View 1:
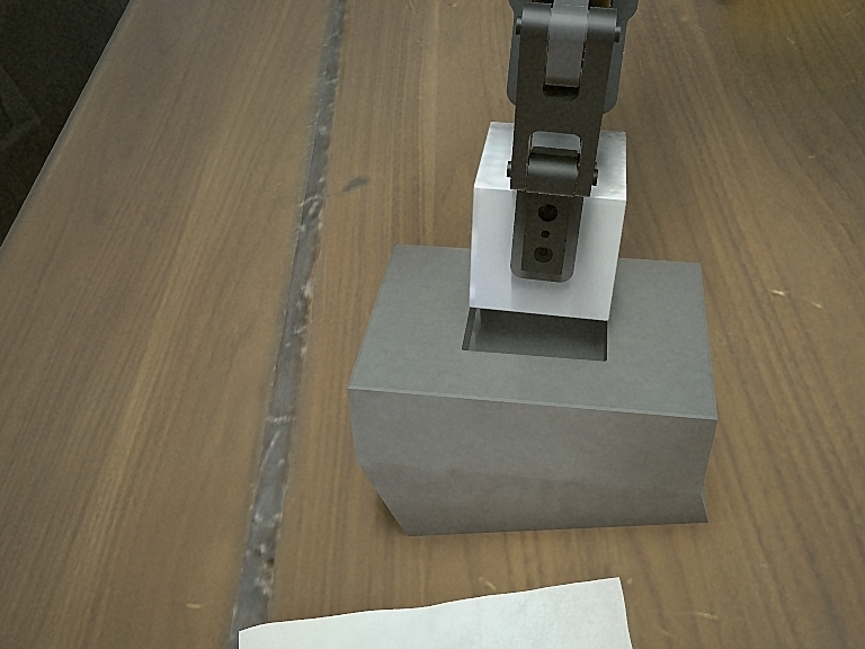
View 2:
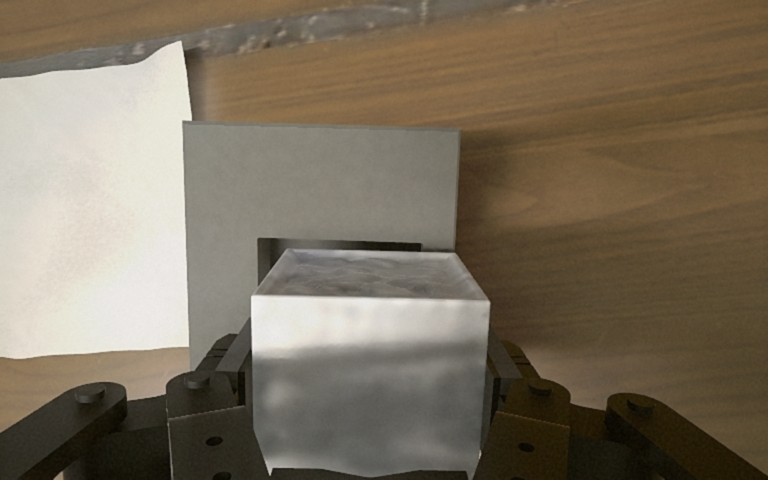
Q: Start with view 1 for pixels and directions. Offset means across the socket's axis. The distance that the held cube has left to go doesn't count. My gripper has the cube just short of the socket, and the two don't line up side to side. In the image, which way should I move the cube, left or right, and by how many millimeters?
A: Left, 0.9 mm
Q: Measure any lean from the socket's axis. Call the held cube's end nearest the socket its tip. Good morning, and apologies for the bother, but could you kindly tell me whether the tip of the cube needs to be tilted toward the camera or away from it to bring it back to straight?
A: Away
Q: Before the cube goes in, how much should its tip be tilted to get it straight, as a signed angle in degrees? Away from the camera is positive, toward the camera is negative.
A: +3°
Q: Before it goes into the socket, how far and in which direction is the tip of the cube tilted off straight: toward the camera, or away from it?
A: 3° toward the camera
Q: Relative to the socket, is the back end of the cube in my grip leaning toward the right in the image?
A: Yes
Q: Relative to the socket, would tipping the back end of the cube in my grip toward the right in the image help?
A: No
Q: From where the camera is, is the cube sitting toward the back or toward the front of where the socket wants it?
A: back
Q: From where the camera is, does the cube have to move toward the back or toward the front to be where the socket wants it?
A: front
